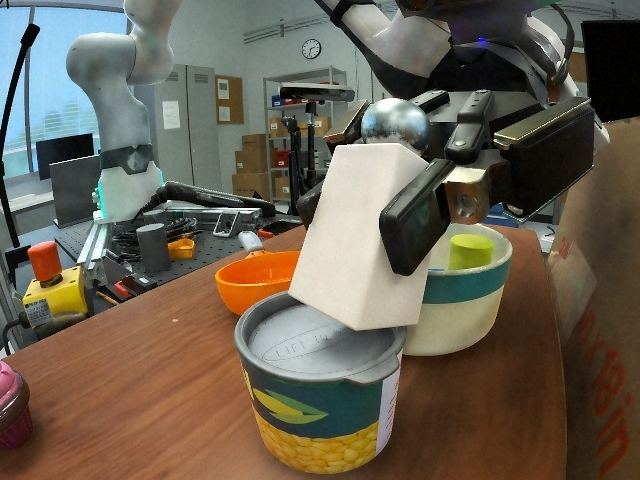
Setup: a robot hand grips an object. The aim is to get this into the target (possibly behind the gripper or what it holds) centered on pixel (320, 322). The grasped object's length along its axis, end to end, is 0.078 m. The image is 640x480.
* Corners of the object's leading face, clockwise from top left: [285, 294], [351, 297], [418, 326], [355, 332]
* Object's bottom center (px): [353, 311]
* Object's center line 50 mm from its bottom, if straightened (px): [351, 167]

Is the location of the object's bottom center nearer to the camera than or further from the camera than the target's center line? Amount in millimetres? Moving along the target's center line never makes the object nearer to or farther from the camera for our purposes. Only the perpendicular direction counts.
Nearer, 5.8 mm

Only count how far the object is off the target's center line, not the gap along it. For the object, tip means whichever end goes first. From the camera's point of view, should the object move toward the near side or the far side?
Toward the far side.
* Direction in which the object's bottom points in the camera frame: [-0.24, 0.97, 0.04]
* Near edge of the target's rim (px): [317, 374]
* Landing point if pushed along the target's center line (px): [352, 330]
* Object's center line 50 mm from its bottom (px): [386, 174]

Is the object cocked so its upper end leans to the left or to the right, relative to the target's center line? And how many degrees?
Right, 15°

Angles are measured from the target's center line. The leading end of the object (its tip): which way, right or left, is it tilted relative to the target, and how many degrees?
Left, 15°

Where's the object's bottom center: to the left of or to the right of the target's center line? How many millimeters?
Right, 12.2 mm

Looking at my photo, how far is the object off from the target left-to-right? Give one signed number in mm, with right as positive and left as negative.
+12.2 mm

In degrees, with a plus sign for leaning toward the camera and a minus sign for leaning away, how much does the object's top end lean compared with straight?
-16°

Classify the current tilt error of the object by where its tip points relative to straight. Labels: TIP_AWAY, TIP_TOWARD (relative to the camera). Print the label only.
TIP_TOWARD
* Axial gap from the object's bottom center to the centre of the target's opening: 8.0 mm
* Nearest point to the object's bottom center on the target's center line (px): [319, 304]
